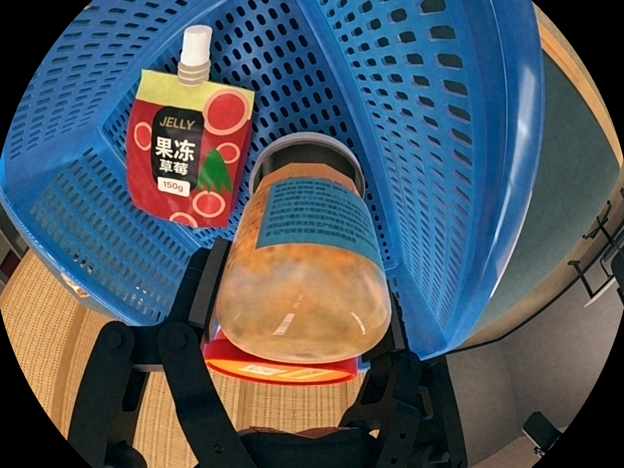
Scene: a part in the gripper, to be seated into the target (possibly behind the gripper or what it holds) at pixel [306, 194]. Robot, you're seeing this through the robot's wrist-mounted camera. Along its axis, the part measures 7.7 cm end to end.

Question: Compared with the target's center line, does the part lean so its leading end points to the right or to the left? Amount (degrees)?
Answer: left, 0.3°
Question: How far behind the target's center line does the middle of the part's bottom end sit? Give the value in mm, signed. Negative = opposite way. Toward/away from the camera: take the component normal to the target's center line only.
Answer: 4
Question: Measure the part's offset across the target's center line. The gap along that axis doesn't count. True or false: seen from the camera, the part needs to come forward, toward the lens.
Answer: True
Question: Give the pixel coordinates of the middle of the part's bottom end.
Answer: [306, 211]
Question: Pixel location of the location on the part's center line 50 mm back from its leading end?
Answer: [304, 290]
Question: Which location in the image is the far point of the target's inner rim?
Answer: [304, 233]
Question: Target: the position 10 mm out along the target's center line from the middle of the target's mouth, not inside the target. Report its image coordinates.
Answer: [305, 204]
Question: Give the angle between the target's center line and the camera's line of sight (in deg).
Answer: 34.9°
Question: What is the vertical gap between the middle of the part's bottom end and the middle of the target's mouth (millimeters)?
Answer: 11 mm
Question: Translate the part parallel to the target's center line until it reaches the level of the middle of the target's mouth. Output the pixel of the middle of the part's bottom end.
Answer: [307, 199]
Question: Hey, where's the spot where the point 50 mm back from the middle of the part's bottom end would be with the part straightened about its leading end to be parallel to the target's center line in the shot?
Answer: [303, 288]
